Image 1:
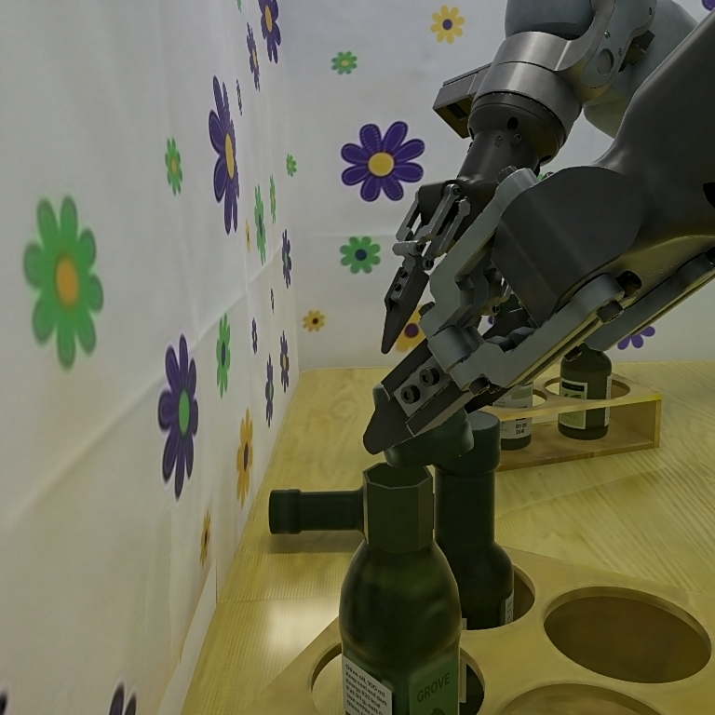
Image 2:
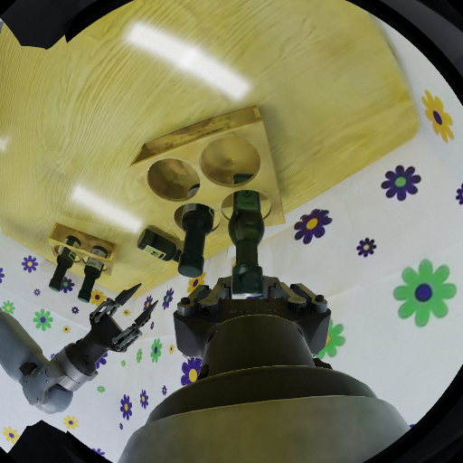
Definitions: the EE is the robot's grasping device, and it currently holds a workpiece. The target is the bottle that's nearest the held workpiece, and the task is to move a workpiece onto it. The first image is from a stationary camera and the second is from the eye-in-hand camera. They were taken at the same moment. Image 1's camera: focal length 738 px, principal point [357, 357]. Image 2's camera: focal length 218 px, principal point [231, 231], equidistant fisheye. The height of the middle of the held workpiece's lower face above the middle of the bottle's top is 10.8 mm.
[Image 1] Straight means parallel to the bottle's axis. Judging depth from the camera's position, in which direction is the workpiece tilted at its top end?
Away from the camera's position
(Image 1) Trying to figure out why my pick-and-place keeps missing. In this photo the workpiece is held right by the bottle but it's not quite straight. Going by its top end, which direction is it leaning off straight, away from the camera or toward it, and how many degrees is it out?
Away from the camera, 10°
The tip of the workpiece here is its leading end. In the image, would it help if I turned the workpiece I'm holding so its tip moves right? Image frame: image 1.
No
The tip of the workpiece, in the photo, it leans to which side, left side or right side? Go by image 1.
right
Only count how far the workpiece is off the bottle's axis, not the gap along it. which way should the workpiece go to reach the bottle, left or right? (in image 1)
left
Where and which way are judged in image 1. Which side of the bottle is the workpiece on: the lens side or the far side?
the lens side
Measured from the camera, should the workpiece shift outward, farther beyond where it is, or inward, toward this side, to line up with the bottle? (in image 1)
Outward
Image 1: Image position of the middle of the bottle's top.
[397, 474]
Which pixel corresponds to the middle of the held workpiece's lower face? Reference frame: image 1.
[430, 456]
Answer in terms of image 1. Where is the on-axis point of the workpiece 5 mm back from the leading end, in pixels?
[427, 442]
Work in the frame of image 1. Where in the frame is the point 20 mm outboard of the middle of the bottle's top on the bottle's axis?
[396, 423]
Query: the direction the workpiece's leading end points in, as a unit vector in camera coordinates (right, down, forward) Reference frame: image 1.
[0.22, 0.97, 0.06]
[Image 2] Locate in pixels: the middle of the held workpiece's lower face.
[247, 267]
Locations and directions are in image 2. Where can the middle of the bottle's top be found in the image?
[247, 265]
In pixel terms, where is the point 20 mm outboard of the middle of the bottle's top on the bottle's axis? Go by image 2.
[247, 282]
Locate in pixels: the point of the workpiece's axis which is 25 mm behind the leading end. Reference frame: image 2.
[247, 291]
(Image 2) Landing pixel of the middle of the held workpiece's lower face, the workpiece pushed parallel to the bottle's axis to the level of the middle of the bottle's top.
[247, 258]
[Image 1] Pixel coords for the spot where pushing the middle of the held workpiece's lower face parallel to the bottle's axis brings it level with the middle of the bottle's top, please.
[430, 485]
